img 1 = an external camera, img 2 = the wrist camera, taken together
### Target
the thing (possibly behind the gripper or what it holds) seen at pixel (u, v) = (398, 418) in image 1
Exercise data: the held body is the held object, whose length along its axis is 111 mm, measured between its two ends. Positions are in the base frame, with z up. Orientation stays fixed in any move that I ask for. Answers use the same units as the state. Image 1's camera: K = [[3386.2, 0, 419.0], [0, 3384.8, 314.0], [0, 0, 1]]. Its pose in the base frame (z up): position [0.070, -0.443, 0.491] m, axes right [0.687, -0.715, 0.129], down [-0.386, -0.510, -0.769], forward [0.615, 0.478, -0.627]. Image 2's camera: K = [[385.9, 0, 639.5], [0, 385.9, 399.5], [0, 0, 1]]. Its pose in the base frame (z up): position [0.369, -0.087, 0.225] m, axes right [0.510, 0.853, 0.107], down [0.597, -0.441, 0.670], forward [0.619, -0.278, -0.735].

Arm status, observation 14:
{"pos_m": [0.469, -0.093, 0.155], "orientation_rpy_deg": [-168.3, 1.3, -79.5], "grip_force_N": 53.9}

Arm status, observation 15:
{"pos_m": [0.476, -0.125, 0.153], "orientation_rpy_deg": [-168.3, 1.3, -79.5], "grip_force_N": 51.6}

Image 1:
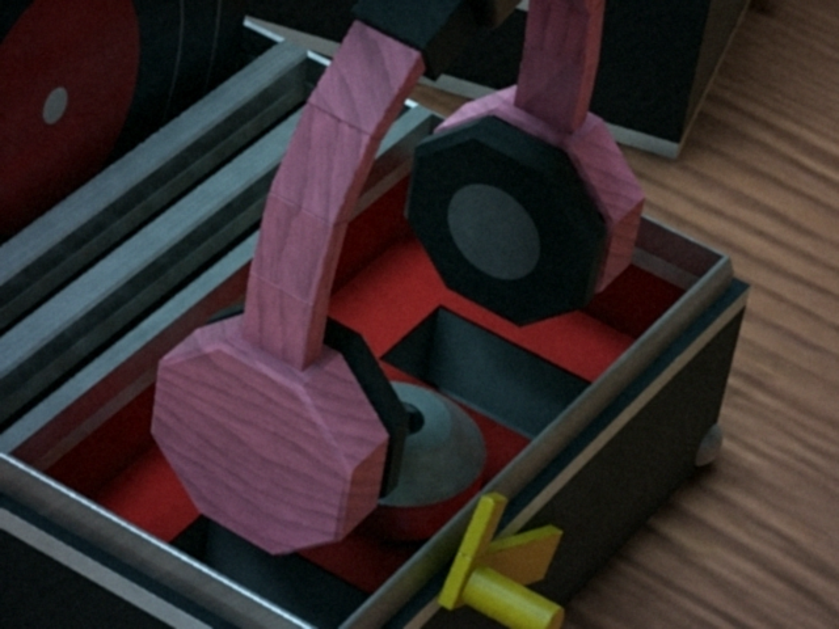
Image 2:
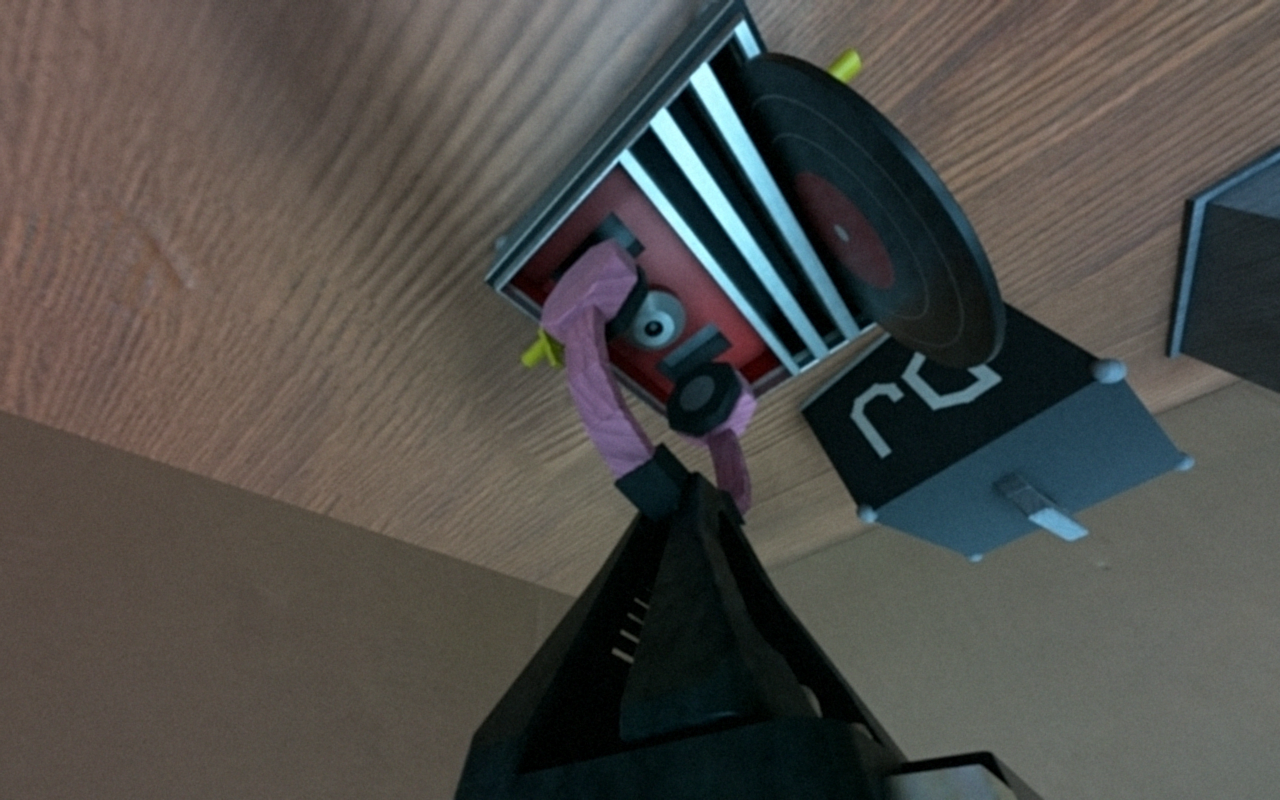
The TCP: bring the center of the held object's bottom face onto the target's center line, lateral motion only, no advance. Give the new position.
[0.479, -0.125, 0.153]

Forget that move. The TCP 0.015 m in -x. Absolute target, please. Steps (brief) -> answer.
Now at [0.476, -0.125, 0.153]
Move by [-0.015, 0.000, 0.000]
x: 0.476 - 0.015 = 0.461
y: -0.125 + 0.000 = -0.125
z: 0.153 + 0.000 = 0.153
Answer: [0.461, -0.125, 0.153]

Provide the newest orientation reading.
[-168.3, 1.3, -79.5]

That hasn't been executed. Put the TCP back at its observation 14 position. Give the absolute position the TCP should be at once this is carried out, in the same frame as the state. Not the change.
[0.469, -0.093, 0.155]
